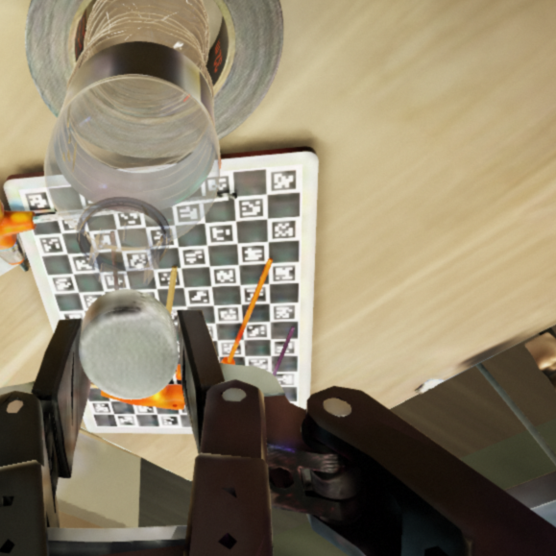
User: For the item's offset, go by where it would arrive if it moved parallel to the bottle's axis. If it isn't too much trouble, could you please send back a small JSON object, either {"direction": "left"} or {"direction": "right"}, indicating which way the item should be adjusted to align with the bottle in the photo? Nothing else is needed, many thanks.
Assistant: {"direction": "left"}
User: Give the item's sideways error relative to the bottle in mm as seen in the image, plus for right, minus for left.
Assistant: +3 mm
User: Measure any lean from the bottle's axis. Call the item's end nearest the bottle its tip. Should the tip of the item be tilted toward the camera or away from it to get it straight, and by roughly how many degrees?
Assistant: Toward the camera, 21°
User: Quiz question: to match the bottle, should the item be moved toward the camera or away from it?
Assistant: Toward it
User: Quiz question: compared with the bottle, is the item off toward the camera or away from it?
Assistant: Away from it
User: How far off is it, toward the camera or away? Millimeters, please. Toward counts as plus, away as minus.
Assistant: -2 mm
